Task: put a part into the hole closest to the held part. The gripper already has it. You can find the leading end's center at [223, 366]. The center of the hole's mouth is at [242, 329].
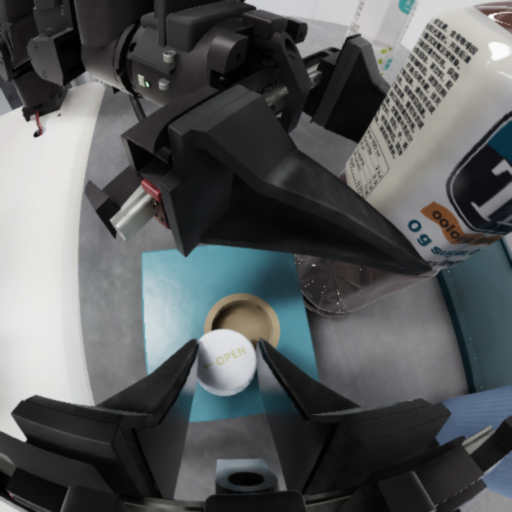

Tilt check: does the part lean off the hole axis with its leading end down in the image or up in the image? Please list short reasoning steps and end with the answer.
Leading end at [223, 366]
10 mm back along its center line: [224, 361]
If it were straight, that would be at [223, 367]
The difference has a component of 6.0 px up in the image
At about 2.12 px/mm, that's 6.0 / 2.12 = 2.8 mm
Its top leans asin(2.8 / 10) = 16° that way, so its leading end points down in the image
So: down

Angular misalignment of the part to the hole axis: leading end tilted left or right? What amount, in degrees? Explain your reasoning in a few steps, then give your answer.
Leading end at [223, 366]
10 mm back along its center line: [224, 361]
If it were straight, that would be at [223, 367]
The difference has a component of 0.2 px right
At about 2.18 px/mm, that's 0.2 / 2.18 = 0.1 mm
Its top leans asin(0.1 / 10) = 1° that way, so its leading end points left
So: left, 1 deg

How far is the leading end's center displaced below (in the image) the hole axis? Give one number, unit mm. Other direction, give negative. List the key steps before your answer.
Leading end at [223, 366], hole at [242, 329]
Gap along the axis ≈ 7.8 mm
Pushed straight in, it lands at [224, 366]
Its miss has a component of 37.4 px down in the image
Scale that way ≈ 1.85 px/mm
Offset = 37.4 / 1.85 = 20.2 mm
So: 20.2

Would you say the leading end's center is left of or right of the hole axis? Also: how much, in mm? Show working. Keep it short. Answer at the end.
Leading end at [223, 366], hole at [242, 329]
Gap along the axis ≈ 7.8 mm
Pushed straight in, it lands at [224, 366]
Its miss has a component of 17.9 px left
Scale that way ≈ 1.89 px/mm
Offset = 17.9 / 1.89 = 9.5 mm
So: left, 9.5 mm
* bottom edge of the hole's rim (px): [242, 360]
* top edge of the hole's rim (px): [242, 300]
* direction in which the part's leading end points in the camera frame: [-0.12, 0.64, 0.76]
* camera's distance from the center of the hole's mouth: 14.3 cm
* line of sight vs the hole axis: 8 deg
